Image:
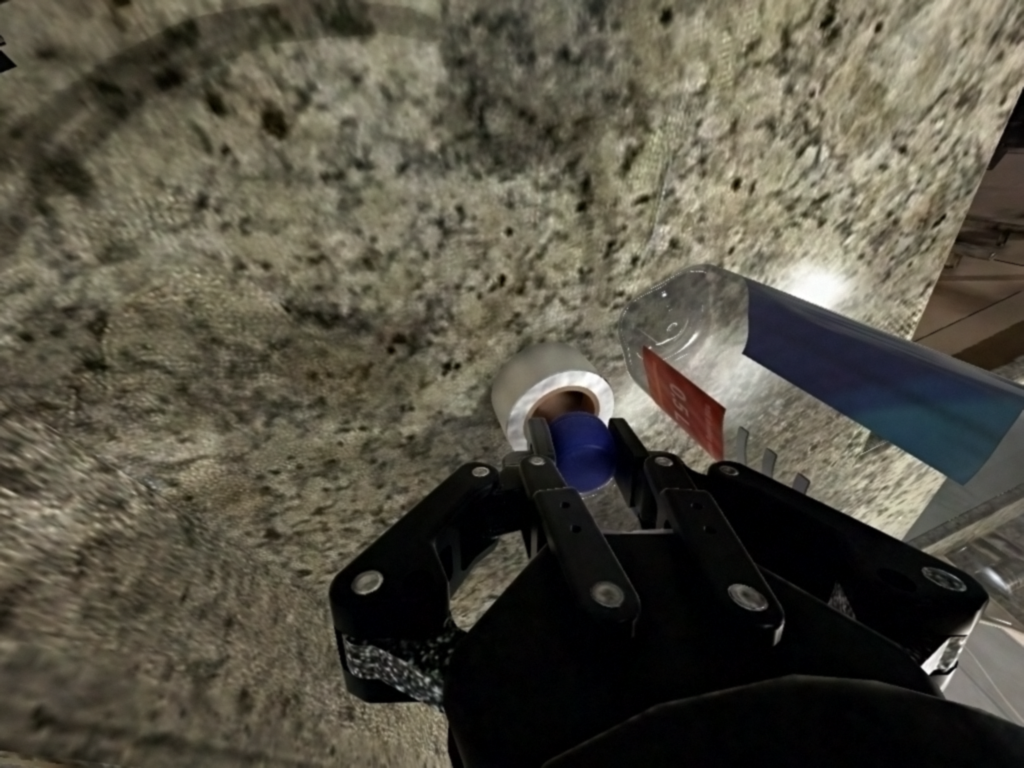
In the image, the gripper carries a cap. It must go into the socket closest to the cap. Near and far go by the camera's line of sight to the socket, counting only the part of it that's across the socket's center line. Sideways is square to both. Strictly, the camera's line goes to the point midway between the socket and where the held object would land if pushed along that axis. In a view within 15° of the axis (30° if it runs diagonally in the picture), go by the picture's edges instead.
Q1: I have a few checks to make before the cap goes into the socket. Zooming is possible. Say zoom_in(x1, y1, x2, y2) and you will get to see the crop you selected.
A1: zoom_in(470, 340, 610, 480)
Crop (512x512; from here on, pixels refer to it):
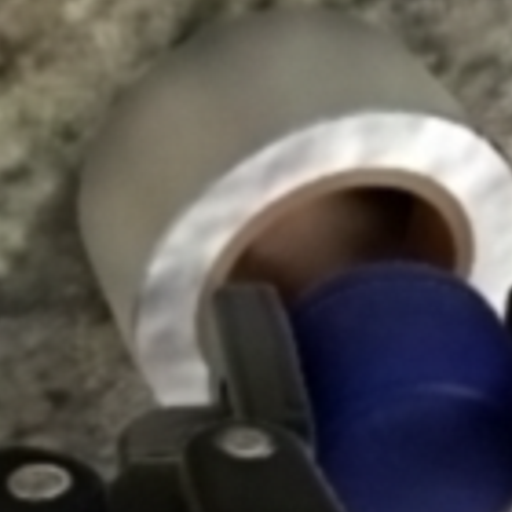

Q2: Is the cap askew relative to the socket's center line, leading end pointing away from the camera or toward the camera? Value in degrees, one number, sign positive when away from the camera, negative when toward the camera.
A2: 11.1

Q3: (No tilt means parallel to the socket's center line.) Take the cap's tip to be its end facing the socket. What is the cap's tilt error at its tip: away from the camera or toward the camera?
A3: The tip is off by 11.1° away from the camera.

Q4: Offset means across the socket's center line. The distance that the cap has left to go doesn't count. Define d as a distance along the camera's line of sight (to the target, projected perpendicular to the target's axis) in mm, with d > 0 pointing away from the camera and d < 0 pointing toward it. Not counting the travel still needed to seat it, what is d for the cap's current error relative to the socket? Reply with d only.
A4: -2.0

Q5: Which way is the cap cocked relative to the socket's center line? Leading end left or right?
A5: Right

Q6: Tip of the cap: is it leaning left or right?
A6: Right.
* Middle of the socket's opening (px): [337, 293]
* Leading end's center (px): [381, 355]
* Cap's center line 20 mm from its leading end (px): [413, 466]
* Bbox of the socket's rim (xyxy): [215, 185, 456, 391]
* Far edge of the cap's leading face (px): [427, 434]
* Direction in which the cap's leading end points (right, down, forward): [-0.04, -0.50, 0.87]

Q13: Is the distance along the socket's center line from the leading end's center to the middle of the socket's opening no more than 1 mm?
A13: No
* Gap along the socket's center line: 1.48 cm
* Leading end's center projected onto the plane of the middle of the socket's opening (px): [334, 283]
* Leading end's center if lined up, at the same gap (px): [384, 365]
